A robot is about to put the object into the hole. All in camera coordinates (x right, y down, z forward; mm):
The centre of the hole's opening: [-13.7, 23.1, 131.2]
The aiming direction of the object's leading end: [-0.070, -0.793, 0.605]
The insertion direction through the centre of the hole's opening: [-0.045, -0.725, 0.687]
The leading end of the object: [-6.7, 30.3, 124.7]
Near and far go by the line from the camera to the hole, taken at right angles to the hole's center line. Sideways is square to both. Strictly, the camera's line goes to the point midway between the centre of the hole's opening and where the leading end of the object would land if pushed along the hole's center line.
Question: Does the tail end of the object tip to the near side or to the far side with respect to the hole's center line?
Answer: far side
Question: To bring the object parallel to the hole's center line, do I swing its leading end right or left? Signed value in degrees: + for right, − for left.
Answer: 2
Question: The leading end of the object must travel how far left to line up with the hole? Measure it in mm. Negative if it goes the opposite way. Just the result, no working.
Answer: 7
